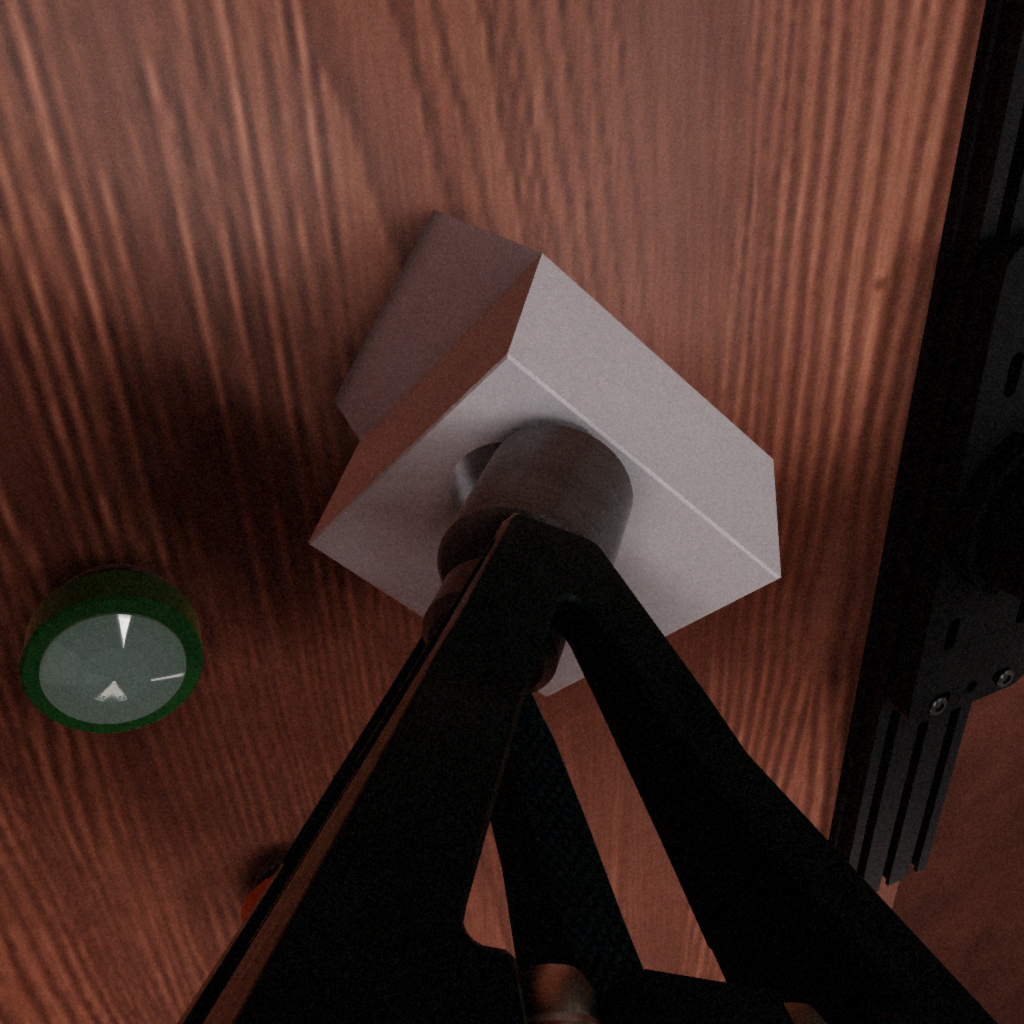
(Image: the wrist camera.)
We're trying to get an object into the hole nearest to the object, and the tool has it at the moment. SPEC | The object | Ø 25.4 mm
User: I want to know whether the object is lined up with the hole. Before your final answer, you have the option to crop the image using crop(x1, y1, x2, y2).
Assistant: crop(380, 240, 800, 660)
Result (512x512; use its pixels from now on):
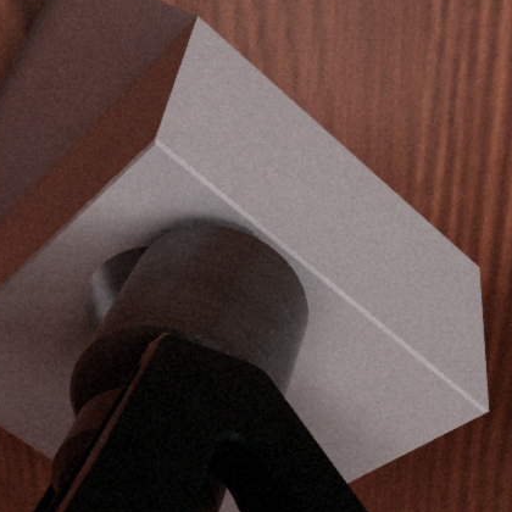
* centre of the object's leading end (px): (218, 303)
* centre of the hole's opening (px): (170, 315)
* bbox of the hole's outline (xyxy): [85, 245, 258, 376]
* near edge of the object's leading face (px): (240, 227)
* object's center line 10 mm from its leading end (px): (200, 343)
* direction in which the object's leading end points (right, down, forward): [0.28, -0.55, 0.78]
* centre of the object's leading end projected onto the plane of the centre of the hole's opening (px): (224, 276)

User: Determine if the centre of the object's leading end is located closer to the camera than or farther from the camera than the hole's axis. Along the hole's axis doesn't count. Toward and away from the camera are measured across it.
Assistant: closer

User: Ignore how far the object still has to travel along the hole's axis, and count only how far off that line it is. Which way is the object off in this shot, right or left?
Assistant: It's off to the right.

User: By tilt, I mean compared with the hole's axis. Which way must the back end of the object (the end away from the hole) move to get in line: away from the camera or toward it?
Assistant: Away from the camera

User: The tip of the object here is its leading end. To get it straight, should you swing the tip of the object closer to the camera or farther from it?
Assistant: closer

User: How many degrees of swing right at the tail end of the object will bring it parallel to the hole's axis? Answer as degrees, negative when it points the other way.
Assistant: 7.3

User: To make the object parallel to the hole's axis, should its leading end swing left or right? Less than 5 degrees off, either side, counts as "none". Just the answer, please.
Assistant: left
